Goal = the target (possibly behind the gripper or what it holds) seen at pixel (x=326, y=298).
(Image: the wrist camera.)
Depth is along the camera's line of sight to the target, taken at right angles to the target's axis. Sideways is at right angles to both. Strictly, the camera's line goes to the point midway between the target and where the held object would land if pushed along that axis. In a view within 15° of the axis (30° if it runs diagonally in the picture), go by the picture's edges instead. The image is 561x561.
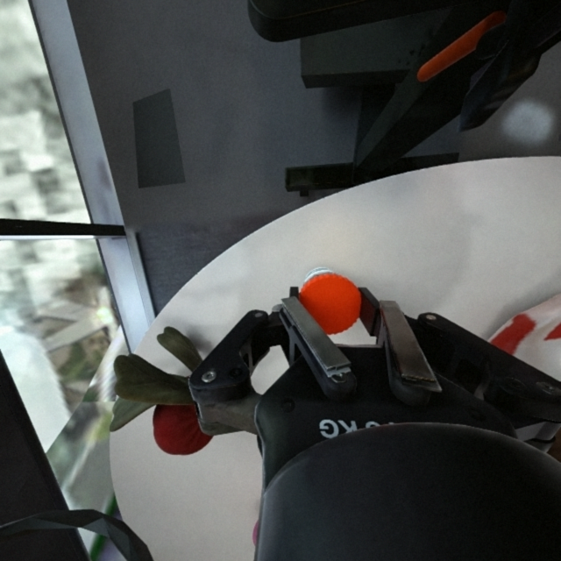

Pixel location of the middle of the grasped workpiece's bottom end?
(327, 303)
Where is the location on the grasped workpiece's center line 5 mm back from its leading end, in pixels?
(328, 305)
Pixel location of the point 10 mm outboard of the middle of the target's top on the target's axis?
(327, 302)
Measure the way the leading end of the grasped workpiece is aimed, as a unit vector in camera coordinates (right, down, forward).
[0.05, -0.31, 0.95]
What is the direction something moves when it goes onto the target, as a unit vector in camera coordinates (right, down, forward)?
[0.12, -0.22, 0.97]
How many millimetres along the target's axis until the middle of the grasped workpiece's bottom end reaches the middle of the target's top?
Can't tell exactly from this far: probably 0 to 9 mm. A closer look would settle it.
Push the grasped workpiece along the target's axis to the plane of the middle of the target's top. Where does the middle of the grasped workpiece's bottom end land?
(327, 300)
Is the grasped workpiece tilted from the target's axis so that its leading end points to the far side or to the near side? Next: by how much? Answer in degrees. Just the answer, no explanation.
6 degrees to the near side
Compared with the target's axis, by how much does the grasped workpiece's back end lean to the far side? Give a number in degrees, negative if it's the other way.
6
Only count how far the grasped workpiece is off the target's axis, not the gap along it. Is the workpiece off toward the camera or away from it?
away
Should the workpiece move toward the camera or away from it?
toward
